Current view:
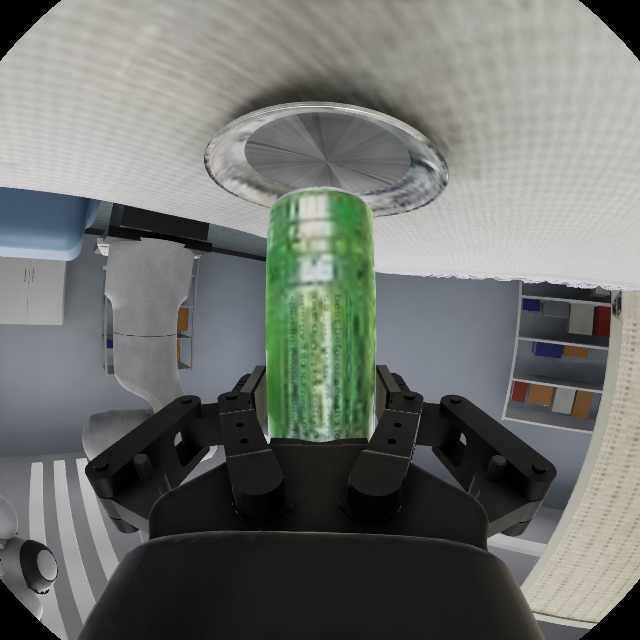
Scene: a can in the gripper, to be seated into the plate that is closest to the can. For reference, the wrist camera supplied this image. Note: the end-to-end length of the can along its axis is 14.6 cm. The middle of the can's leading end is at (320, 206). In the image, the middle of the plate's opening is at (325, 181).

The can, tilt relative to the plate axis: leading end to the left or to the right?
Left
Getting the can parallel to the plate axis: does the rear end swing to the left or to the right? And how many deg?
Left, 5 degrees
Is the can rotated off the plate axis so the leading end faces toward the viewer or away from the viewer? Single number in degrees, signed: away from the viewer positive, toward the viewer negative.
5
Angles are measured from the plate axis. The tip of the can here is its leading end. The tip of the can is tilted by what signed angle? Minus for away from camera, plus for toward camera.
-5°
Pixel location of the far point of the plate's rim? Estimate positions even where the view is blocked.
(321, 216)
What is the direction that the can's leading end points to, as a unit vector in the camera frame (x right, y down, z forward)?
[-0.01, -1.00, 0.03]
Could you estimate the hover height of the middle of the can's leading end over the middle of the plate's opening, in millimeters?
15 mm
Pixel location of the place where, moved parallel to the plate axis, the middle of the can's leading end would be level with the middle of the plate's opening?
(322, 182)
